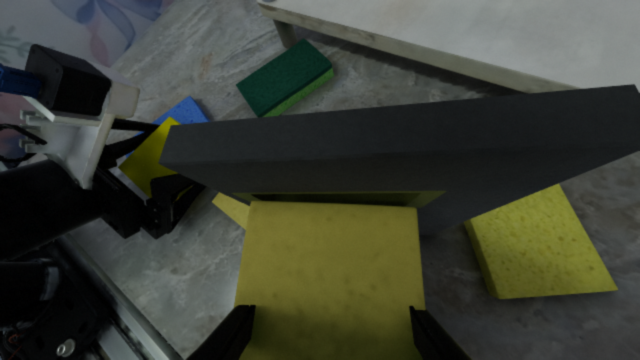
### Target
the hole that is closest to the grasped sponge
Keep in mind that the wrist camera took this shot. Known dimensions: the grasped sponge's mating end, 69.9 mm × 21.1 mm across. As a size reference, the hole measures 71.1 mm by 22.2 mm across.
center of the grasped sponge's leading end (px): [331, 208]
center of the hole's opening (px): [332, 200]
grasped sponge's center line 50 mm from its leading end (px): [328, 338]
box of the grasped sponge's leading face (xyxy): [254, 199, 414, 216]
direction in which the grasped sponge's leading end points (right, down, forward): [0.05, -0.92, 0.38]
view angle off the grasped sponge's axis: 75°
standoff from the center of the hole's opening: 3 mm
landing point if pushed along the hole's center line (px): [332, 202]
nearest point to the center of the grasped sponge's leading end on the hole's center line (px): [332, 207]
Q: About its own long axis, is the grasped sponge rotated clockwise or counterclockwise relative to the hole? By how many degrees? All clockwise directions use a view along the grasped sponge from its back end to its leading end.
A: clockwise, 10°
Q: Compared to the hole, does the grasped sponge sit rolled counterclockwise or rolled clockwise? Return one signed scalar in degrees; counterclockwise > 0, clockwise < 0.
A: -10
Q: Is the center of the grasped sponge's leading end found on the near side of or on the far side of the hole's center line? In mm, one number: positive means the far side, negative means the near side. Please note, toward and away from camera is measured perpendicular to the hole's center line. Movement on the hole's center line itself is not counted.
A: 3
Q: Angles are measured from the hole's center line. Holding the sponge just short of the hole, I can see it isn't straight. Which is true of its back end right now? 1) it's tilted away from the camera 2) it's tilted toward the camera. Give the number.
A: 2
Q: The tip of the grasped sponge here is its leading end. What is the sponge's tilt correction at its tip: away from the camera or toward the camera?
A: The tip needs 3° toward the camera.
